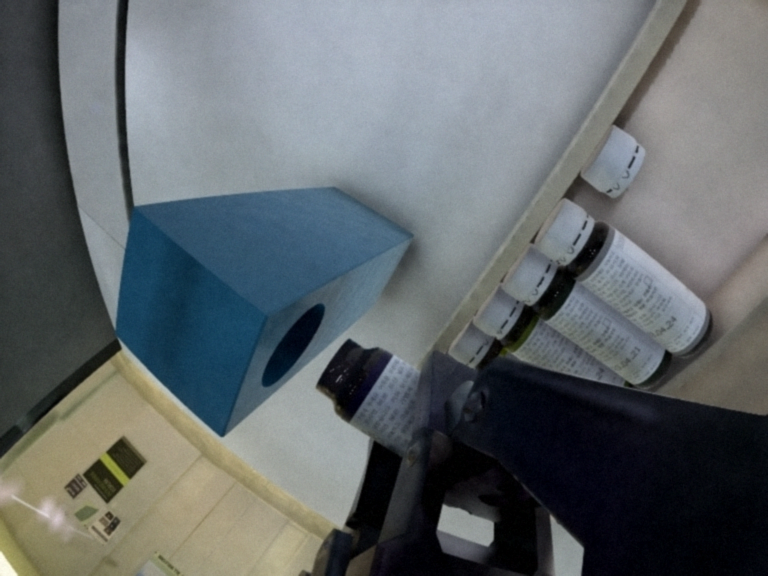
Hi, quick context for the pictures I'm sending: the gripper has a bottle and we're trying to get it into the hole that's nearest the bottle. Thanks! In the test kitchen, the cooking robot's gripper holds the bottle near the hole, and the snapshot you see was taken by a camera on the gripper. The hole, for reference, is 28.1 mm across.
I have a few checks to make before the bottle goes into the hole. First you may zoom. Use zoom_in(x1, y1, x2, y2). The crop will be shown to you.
zoom_in(210, 270, 420, 480)
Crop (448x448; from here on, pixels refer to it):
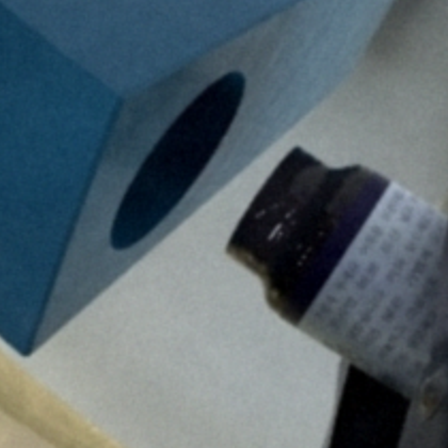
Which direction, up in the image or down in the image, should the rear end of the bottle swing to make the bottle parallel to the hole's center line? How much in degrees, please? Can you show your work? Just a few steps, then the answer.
Leading end at (262, 200)
20 mm back along its center line: (384, 280)
If it were straight, that would be at (382, 283)
The difference has a component of 3.5 px up in the image
At about 7.27 px/mm, that's 3.5 / 7.27 = 0.5 mm
Its rear end leans asin(0.5 / 20) = 1° that way, so its leading end points down in the image
Answer: Down, 1°
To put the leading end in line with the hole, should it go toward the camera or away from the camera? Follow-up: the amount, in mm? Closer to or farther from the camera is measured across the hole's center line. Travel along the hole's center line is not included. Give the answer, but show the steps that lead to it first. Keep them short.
Leading end at (262, 200), hole at (180, 162)
Gap along the axis ≈ 10.2 mm
Pushed straight in, it lands at (203, 158)
Its miss has a component of 17.1 px away from the camera
Scale that way ≈ 1.71 px/mm
Offset = 17.1 / 1.71 = 10.0 mm
Answer: Toward, 10.0 mm
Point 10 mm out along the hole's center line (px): (242, 207)
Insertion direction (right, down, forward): [-0.83, -0.54, 0.14]
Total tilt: 2°
